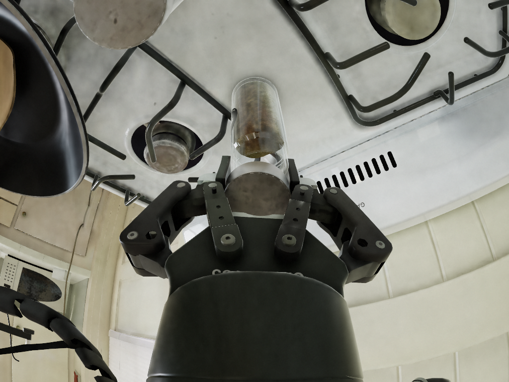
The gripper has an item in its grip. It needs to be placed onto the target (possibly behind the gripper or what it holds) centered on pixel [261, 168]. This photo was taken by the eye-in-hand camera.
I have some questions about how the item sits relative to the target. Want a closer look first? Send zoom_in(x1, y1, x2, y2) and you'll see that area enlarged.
zoom_in(180, 120, 310, 250)
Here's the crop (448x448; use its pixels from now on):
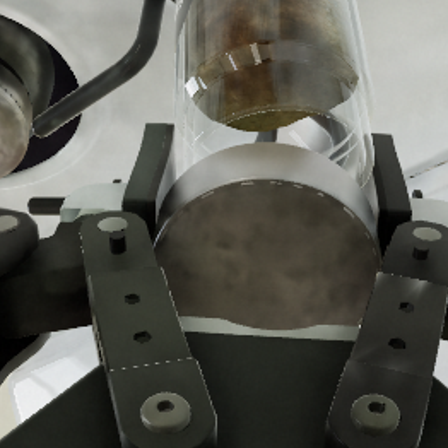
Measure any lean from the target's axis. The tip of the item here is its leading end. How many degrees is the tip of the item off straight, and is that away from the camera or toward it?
23°, away from the camera
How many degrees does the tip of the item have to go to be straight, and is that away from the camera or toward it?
23°, toward the camera
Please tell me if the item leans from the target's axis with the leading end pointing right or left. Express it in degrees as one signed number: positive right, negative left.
2
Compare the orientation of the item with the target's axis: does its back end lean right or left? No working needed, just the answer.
left
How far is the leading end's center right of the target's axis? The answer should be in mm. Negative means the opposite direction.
-3.9
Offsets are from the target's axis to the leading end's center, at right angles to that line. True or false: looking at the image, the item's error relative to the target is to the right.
False
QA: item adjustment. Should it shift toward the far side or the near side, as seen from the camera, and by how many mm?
Near side, 7.9 mm
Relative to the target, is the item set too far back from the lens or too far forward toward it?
Too far back from the lens, 7.9 mm.
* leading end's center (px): x=265, y=238
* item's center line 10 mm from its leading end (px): x=265, y=267
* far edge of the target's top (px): x=283, y=222
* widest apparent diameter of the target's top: 191 px
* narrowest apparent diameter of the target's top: 116 px
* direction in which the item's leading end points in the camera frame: [0.02, -0.57, 0.82]
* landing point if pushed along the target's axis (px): x=262, y=192
